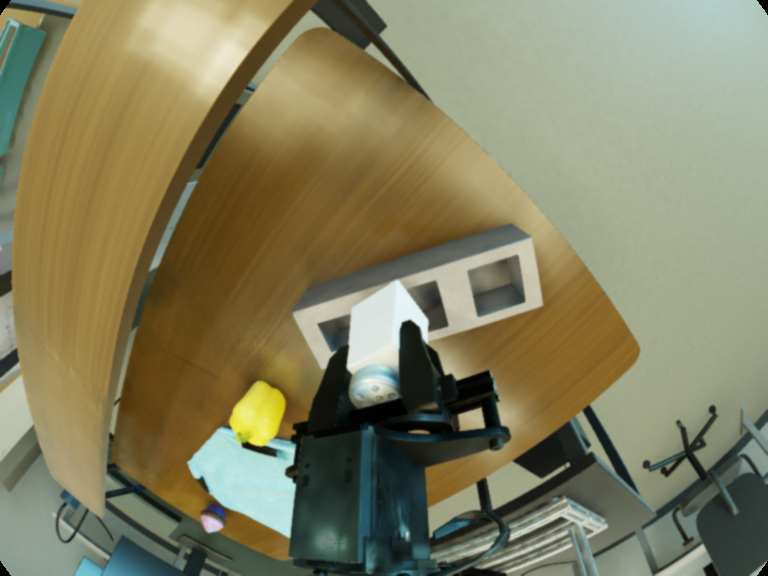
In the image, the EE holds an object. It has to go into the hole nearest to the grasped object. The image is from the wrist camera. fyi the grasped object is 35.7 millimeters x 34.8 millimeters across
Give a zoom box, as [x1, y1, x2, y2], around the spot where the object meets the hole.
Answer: [290, 210, 510, 430]
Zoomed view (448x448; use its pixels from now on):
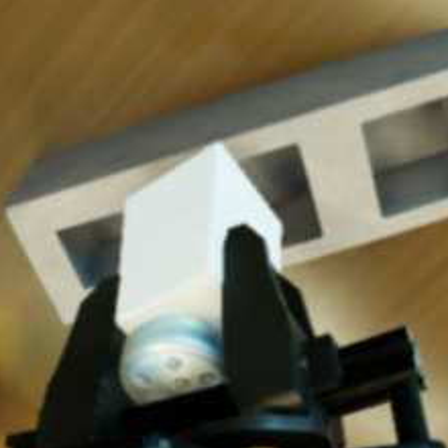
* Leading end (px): [204, 211]
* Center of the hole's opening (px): [259, 206]
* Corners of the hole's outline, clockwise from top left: [188, 175], [297, 142], [326, 236], [223, 265]
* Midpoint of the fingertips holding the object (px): [189, 274]
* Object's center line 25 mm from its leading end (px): [201, 262]
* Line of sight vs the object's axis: 33 deg
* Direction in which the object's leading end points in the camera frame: [0.05, -0.47, 0.88]
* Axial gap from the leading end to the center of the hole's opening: 15.2 mm
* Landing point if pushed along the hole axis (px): [205, 189]
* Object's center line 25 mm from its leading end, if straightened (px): [201, 255]
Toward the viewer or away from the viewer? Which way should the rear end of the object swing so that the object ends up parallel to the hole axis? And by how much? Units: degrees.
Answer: 5 deg toward
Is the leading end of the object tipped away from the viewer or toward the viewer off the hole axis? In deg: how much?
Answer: 5 deg toward
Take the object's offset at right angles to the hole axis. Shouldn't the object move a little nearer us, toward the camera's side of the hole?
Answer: No
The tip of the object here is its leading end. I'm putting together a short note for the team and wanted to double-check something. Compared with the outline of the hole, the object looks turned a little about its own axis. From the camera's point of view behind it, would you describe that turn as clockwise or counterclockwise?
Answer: Counterclockwise
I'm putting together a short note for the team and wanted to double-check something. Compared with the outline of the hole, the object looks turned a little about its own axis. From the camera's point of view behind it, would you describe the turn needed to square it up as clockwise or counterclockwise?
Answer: Clockwise
